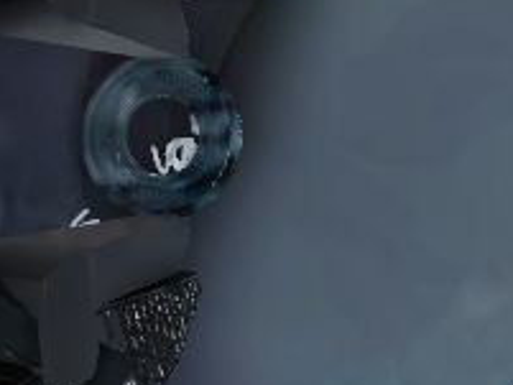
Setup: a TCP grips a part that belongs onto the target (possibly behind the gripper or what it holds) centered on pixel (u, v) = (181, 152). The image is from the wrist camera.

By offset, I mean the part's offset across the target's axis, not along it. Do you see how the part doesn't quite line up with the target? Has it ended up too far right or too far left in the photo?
It's ended up too far left.
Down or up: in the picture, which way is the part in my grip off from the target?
up
